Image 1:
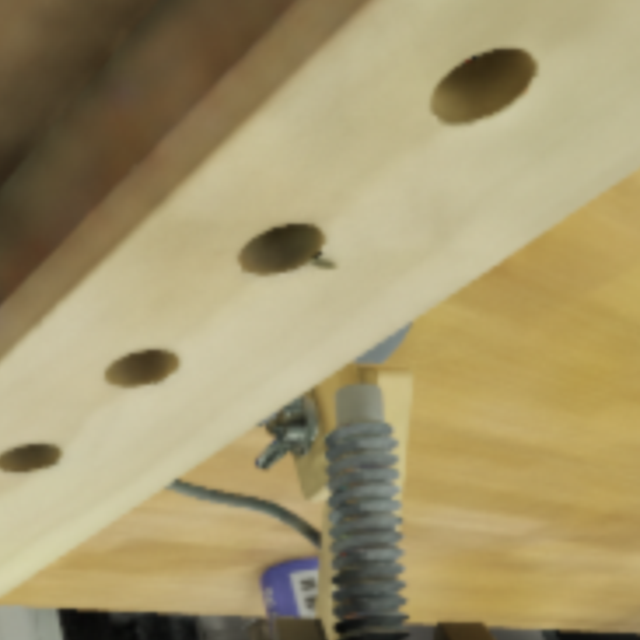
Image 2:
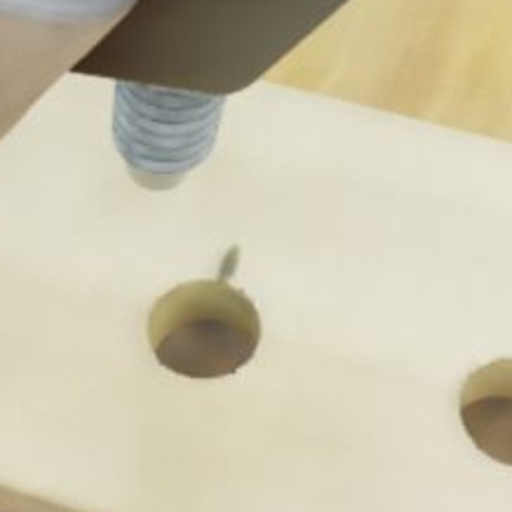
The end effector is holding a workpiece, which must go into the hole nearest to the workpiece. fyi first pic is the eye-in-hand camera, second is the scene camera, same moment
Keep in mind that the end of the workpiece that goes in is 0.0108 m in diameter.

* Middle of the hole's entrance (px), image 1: x=281, y=251
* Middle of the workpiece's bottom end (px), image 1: x=358, y=390
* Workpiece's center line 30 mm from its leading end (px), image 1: x=368, y=581
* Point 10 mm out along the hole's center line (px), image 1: x=296, y=303
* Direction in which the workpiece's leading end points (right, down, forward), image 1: [-0.01, -0.97, 0.22]
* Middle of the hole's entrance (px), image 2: x=204, y=326
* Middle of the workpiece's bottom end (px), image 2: x=157, y=164
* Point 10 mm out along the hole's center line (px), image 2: x=202, y=284
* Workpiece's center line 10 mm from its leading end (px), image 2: x=166, y=115
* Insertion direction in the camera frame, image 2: [-0.02, 0.64, 0.77]
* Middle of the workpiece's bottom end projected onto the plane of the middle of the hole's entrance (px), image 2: x=168, y=302
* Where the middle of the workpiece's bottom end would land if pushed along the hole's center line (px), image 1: x=314, y=234

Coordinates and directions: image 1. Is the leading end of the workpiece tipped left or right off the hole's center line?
Right

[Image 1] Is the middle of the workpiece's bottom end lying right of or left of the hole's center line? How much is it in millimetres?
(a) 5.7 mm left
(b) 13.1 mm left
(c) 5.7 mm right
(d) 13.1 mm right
c

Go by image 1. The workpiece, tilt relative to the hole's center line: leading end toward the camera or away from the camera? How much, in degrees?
Toward, 2.4 deg

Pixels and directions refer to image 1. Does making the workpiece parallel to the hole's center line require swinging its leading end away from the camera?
Yes

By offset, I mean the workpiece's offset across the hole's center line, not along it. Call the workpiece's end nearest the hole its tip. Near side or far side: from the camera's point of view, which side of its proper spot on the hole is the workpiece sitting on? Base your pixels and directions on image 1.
Near side

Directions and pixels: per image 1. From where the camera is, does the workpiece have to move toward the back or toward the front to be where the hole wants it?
back

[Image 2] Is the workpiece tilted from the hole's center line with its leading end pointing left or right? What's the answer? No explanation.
Left
